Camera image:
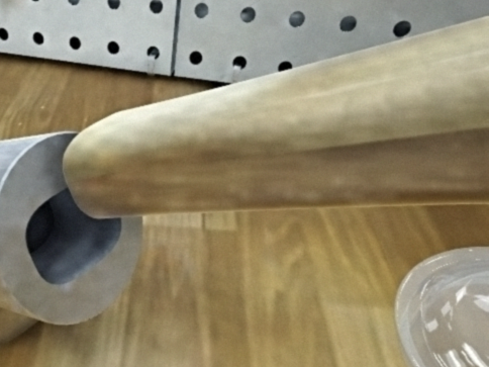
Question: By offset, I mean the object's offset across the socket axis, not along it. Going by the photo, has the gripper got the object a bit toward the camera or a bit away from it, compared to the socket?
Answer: A bit away from the camera, 2.4 mm.
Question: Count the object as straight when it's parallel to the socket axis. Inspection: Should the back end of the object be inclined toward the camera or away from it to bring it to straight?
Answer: The back end should be inclined 3.4° away from the camera.
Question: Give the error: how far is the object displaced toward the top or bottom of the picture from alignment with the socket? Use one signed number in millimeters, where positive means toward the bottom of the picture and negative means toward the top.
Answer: -15.0 mm
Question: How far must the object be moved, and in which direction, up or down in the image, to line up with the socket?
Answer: 15.0 mm down
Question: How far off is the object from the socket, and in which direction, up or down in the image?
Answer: 15.0 mm up
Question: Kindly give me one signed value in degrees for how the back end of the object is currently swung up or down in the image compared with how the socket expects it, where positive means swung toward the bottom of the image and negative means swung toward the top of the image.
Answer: -2.8°
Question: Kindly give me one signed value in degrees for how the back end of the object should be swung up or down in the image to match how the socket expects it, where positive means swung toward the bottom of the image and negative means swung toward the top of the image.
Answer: +2.8°
